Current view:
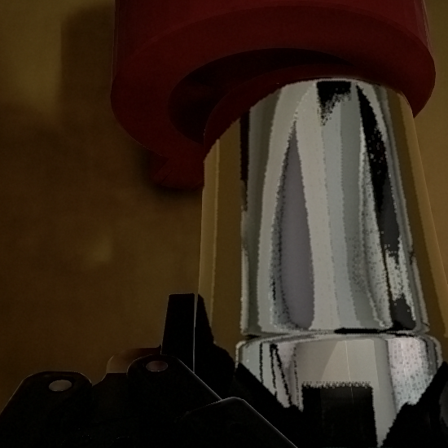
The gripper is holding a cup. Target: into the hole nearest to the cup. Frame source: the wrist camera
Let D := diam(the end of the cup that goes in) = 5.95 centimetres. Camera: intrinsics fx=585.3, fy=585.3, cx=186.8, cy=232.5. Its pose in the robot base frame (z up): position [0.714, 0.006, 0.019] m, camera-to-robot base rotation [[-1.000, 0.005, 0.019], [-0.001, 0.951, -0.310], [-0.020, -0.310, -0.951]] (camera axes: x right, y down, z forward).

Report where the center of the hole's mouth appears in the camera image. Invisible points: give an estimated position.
(267, 109)
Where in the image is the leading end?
(303, 113)
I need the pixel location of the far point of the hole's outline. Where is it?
(272, 152)
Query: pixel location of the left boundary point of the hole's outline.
(169, 118)
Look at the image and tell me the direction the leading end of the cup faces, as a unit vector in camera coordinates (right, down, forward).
[-0.01, -0.95, 0.31]
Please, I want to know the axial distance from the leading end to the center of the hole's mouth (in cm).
0.38 cm
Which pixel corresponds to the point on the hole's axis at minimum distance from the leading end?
(268, 120)
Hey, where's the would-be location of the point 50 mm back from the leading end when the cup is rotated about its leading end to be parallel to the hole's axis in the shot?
(314, 281)
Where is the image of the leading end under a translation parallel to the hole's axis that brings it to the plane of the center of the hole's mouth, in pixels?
(302, 102)
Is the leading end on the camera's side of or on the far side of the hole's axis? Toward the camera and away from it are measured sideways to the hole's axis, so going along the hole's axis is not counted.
Camera's side
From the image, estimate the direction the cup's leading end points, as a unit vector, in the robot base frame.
[0.01, -1.00, 0.00]
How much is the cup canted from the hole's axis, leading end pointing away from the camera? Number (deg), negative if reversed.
0
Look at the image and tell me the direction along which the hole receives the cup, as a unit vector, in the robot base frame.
[0.00, -1.00, 0.00]
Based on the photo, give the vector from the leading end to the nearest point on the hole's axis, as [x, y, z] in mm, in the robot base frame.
[9.8, 0.0, -4.0]
